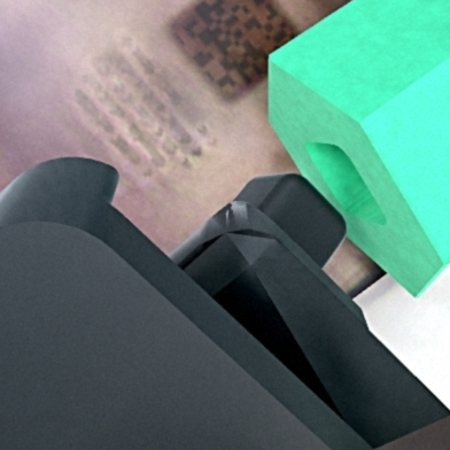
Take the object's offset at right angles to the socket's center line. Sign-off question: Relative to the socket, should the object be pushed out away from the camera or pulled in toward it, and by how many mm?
In toward the camera, 5.3 mm
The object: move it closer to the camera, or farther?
Closer
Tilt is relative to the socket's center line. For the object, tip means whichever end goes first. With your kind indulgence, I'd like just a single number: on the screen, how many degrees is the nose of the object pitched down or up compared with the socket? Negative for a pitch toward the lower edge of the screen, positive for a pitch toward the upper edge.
+15°
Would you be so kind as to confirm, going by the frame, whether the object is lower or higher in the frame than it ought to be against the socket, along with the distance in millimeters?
Higher, 2.5 mm
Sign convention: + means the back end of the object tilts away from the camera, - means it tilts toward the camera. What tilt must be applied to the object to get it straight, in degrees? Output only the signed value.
+7
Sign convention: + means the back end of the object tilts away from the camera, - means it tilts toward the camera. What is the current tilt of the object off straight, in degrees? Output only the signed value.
-7
